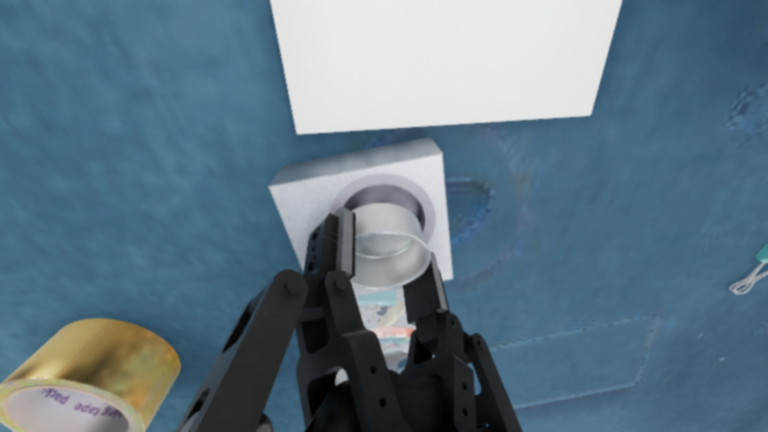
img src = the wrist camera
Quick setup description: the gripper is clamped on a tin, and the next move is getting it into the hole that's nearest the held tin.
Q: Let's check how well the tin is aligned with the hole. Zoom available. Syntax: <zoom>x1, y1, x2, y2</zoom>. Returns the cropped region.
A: <zoom>290, 150, 450, 310</zoom>
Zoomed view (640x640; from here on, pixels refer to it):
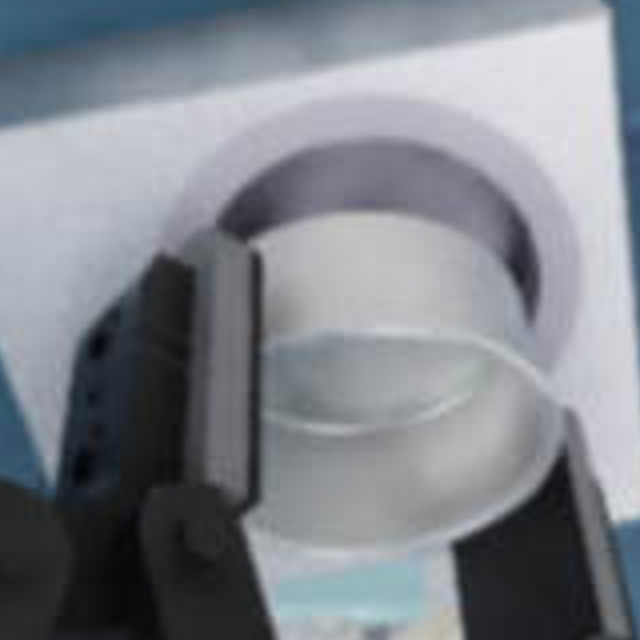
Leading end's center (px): (354, 328)
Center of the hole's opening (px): (369, 296)
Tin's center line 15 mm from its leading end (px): (361, 416)
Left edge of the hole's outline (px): (197, 310)
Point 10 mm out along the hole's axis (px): (372, 333)
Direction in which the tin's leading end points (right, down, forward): [-0.08, -0.72, 0.69]
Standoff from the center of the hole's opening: 7.2 mm
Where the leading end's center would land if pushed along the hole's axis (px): (352, 302)
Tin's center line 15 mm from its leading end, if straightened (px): (358, 390)
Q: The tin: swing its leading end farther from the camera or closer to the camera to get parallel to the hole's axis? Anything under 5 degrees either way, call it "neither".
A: Farther
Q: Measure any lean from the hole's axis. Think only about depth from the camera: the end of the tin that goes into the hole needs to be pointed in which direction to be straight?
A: Away from the camera
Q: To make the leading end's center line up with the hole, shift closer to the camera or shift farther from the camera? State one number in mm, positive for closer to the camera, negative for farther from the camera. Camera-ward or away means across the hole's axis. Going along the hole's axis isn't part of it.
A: 0.8
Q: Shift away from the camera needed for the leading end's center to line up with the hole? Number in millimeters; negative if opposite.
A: -0.8
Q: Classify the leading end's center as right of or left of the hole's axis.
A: Left
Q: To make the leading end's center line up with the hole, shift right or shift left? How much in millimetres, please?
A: 2.6 mm right
